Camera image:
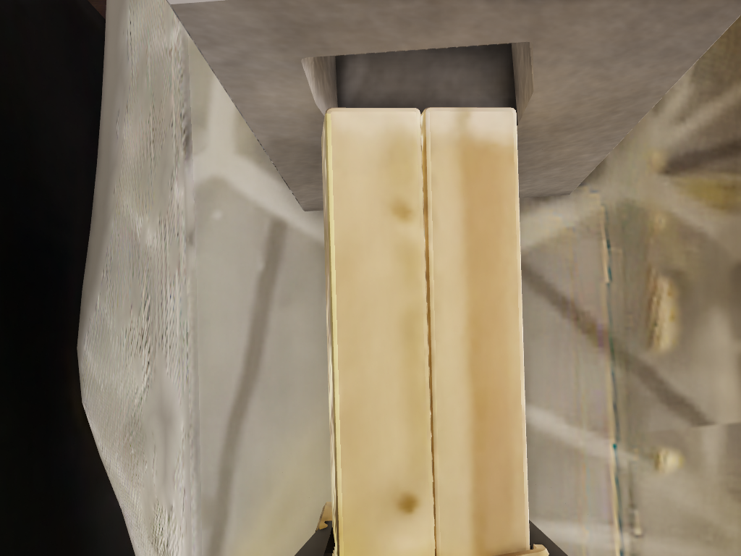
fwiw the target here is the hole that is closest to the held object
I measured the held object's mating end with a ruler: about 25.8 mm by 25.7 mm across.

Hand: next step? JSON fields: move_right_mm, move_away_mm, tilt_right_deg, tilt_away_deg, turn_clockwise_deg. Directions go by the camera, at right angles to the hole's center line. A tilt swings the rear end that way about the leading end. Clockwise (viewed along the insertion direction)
{"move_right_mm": 1.6, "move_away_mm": -3.7, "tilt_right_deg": 2, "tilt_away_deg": -4, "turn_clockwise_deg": -8}

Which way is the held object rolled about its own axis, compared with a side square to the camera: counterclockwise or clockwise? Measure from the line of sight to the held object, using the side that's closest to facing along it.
Clockwise
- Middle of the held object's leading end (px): (414, 132)
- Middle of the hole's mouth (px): (424, 96)
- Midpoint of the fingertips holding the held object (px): (426, 532)
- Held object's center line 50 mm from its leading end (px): (426, 500)
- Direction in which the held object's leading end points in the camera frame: [-0.03, -1.00, 0.04]
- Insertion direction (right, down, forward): [-0.05, -0.99, 0.12]
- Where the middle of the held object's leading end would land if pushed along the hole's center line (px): (413, 107)
